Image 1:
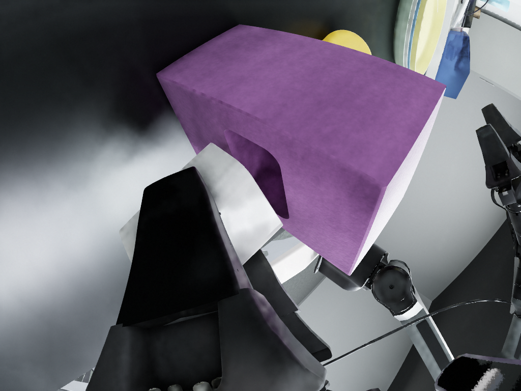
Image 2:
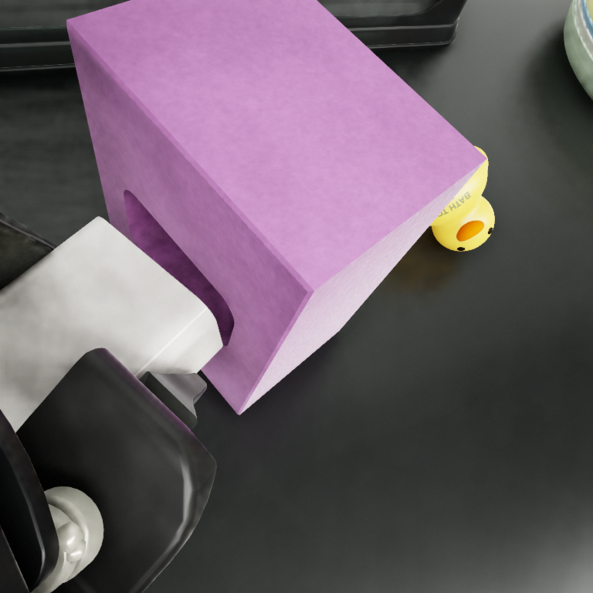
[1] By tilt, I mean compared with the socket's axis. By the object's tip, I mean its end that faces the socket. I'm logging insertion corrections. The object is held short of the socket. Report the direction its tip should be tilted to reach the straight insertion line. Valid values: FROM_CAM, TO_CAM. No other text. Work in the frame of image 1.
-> FROM_CAM
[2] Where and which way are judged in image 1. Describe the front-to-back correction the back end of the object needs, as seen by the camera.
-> Leaning toward the camera
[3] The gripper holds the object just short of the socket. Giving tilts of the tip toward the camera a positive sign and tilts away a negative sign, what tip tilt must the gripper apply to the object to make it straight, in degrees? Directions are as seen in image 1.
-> -9°
